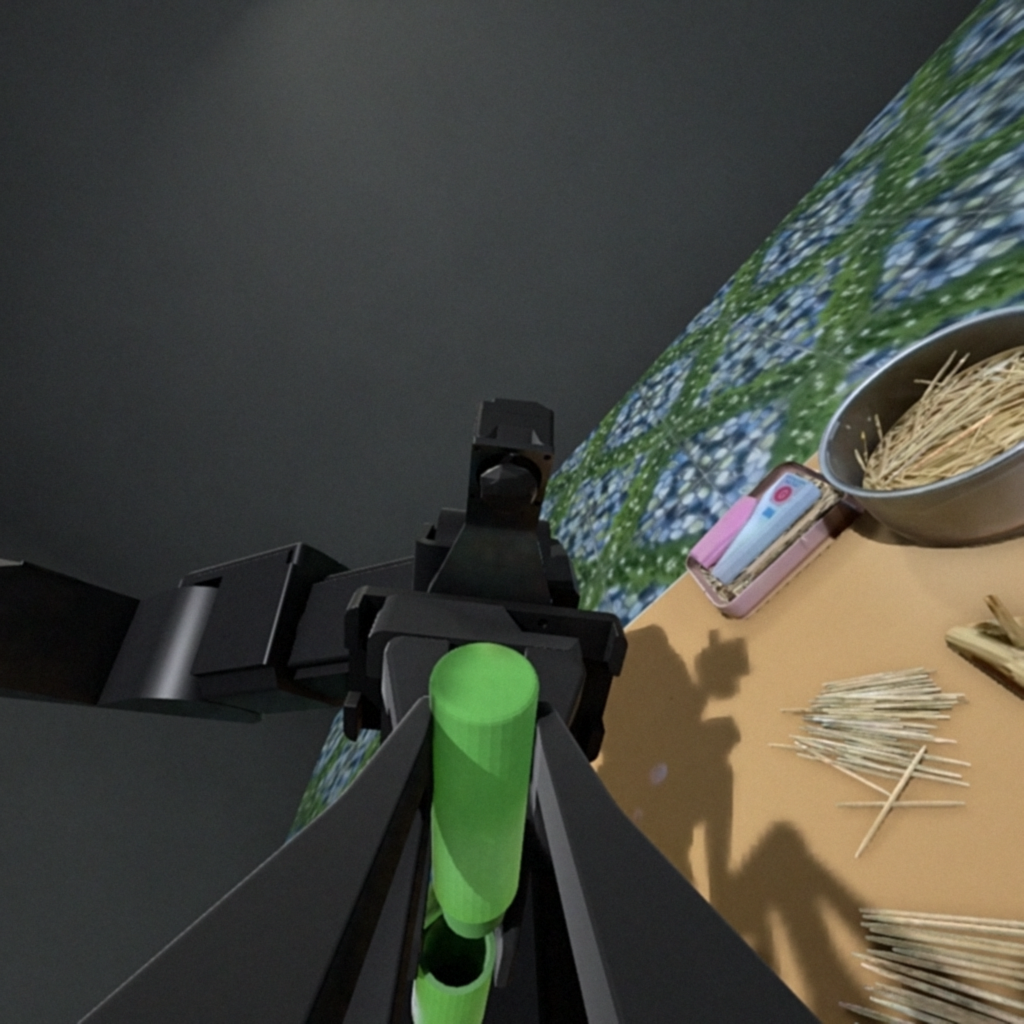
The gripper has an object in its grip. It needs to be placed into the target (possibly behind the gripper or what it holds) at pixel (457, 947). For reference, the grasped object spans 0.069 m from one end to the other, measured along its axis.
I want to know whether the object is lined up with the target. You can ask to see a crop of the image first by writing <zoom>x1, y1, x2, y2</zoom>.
<zoom>180, 604, 600, 1024</zoom>
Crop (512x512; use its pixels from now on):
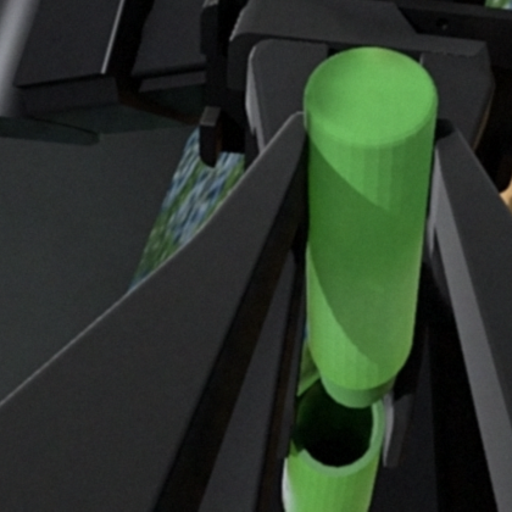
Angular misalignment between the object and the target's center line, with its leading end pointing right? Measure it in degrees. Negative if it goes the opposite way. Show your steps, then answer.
Leading end at [359, 362]
50 mm back along its center line: [367, 178]
If it were straight, that would be at [392, 164]
The difference has a component of 22.7 px left
At about 6.38 px/mm, that's 22.7 / 6.38 = 3.6 mm
Its back end leans asin(3.6 / 50) = 4° that way, so its leading end points right
So: 4
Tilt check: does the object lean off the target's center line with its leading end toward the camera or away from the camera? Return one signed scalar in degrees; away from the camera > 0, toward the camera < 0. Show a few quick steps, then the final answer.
Leading end at [359, 362]
50 mm back along its center line: [367, 178]
If it were straight, that would be at [392, 164]
The difference has a component of 17.2 px toward the camera
At about 5.02 px/mm, that's 17.2 / 5.02 = 3.4 mm
Its back end leans asin(3.4 / 50) = 4° that way, so its leading end points away from the camera
So: 4
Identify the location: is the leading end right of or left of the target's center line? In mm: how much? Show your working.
Leading end at [359, 362], target at [337, 418]
Gap along the axis ≈ 17.5 mm
Pushed straight in, it lands at [349, 418]
Its miss has a component of 11.6 px right
Scale that way ≈ 5.04 px/mm
Offset = 11.6 / 5.04 = 2.3 mm
So: 2.3 mm right
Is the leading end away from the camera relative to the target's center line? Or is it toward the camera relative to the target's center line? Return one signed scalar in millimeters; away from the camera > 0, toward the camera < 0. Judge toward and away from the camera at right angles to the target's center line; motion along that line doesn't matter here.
0.4
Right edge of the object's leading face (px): [397, 368]
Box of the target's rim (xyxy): [296, 374, 377, 467]
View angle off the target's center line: 28°
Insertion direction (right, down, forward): [-0.13, 0.91, 0.39]
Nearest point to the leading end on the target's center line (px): [346, 362]
